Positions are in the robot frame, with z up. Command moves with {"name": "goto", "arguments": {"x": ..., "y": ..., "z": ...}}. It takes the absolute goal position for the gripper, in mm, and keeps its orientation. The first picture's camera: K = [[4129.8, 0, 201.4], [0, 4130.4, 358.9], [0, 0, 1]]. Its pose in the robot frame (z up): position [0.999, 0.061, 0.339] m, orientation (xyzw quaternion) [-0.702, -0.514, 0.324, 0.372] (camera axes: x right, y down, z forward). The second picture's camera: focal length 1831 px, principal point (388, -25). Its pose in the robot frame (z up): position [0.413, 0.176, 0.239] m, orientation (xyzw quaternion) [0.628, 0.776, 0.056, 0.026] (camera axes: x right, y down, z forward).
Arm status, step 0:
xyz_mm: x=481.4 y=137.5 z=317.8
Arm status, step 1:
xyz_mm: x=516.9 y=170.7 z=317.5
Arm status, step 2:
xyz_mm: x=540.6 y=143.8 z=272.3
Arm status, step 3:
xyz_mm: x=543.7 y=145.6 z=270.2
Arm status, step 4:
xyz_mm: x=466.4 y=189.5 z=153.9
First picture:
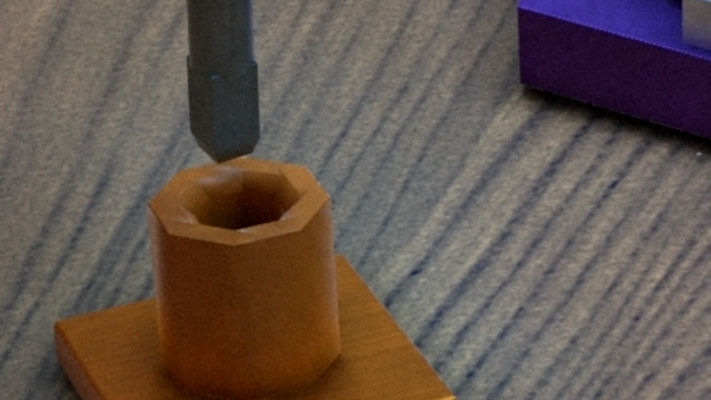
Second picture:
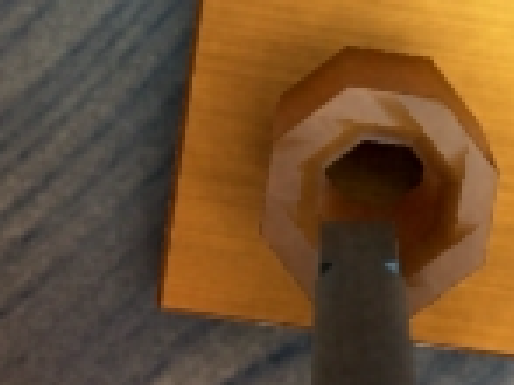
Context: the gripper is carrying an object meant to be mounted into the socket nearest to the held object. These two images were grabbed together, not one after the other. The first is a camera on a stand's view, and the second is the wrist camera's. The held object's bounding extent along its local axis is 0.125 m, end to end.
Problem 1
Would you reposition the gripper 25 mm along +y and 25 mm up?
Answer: {"name": "goto", "arguments": {"x": 466.4, "y": 214.5, "z": 178.9}}
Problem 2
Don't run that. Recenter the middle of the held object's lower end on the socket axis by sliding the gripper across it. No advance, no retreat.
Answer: {"name": "goto", "arguments": {"x": 463.7, "y": 191.5, "z": 153.9}}
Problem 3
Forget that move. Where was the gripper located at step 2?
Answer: x=540.6 y=143.8 z=272.3
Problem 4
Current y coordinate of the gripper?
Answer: 189.5 mm
